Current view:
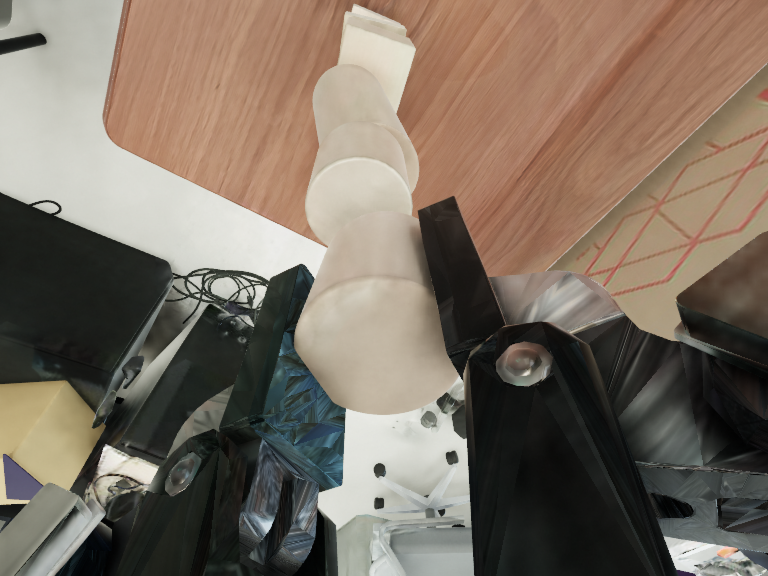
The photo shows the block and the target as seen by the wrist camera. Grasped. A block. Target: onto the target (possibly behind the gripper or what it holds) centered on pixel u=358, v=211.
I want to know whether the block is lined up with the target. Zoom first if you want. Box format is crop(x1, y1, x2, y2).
crop(190, 90, 530, 430)
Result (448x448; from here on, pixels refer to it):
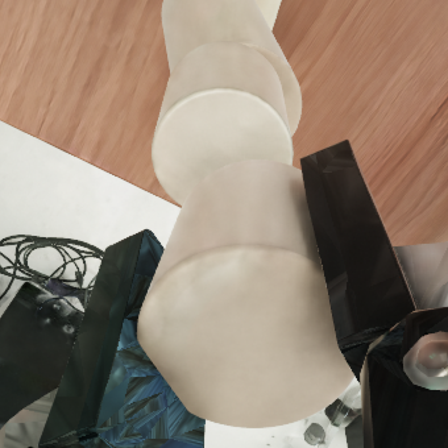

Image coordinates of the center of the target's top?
[222, 159]

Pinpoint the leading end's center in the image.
[259, 238]

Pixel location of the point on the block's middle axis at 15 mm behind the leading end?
[256, 284]

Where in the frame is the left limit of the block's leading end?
[176, 236]

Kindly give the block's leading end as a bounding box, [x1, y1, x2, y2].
[177, 158, 342, 306]

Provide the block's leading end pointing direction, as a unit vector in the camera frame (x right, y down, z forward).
[0.04, -0.49, 0.87]

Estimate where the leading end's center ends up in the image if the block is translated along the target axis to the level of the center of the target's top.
[255, 176]

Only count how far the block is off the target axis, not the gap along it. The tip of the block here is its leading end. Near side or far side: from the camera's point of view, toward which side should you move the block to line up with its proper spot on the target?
Near side

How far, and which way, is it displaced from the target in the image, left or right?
6.8 mm right

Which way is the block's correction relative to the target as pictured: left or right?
Left

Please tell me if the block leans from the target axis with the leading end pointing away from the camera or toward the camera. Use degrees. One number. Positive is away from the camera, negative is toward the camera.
+9

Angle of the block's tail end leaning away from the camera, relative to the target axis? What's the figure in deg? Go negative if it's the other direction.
-9

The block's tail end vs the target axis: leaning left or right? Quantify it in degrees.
4 degrees left

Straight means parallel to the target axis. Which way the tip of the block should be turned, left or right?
It should be turned to the left.

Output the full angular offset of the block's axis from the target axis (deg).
10
